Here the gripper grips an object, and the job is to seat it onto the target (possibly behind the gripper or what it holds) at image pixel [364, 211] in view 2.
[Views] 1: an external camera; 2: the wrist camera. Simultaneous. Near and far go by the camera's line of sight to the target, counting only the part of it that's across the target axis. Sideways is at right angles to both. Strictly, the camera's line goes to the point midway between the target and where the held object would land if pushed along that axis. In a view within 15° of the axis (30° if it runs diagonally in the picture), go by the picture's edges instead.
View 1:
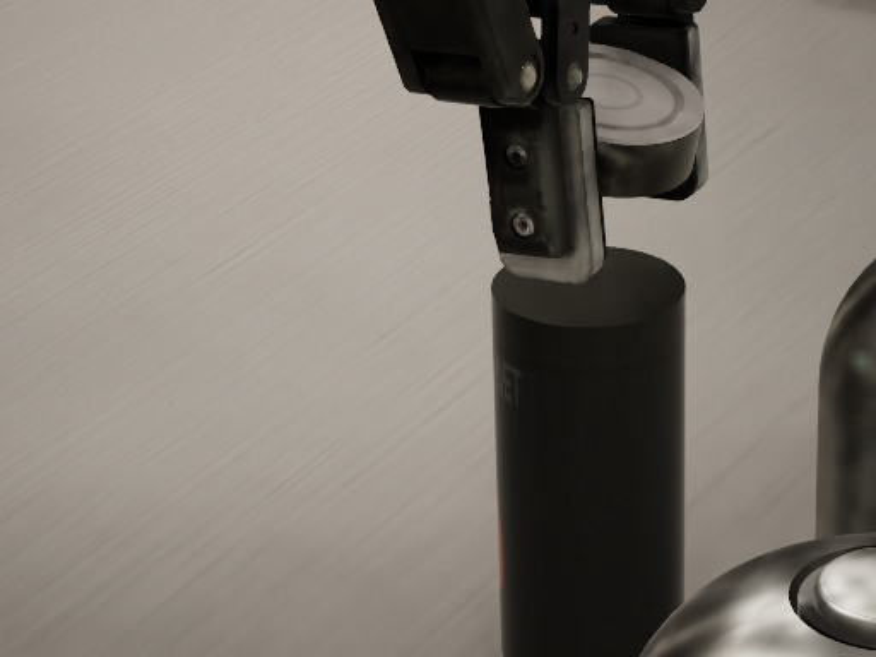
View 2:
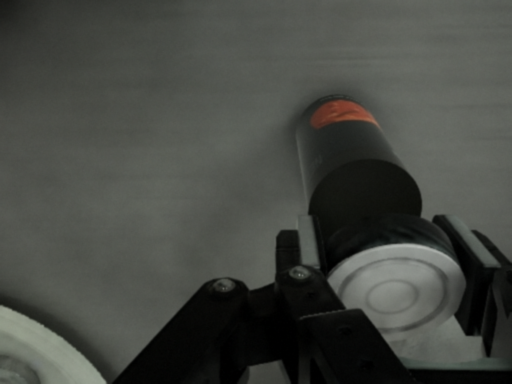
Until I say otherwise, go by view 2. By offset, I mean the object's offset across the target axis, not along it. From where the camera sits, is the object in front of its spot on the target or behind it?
behind
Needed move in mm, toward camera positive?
1.6 mm
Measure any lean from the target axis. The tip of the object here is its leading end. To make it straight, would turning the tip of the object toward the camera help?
No
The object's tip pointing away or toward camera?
toward
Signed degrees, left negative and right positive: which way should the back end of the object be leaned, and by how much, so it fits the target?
+4.9°
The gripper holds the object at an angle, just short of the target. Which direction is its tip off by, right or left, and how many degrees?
Right, 4.9 degrees
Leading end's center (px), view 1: x=594, y=146
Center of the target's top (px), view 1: x=588, y=285
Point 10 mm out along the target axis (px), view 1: x=587, y=240
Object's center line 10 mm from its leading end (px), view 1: x=603, y=103
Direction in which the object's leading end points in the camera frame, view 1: [-0.15, 0.84, 0.53]
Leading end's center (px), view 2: x=383, y=264
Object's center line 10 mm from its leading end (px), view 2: x=390, y=290
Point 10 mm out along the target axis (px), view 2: x=370, y=225
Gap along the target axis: 31.0 mm
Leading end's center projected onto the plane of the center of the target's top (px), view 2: x=365, y=215
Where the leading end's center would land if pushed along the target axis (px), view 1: x=596, y=286
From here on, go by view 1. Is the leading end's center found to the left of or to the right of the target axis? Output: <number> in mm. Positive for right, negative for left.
1.6
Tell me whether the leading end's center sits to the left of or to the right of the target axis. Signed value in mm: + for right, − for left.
1.6
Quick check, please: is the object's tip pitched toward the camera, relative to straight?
No
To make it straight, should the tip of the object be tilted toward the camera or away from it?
The tip should be tilted 6.2° toward the camera.
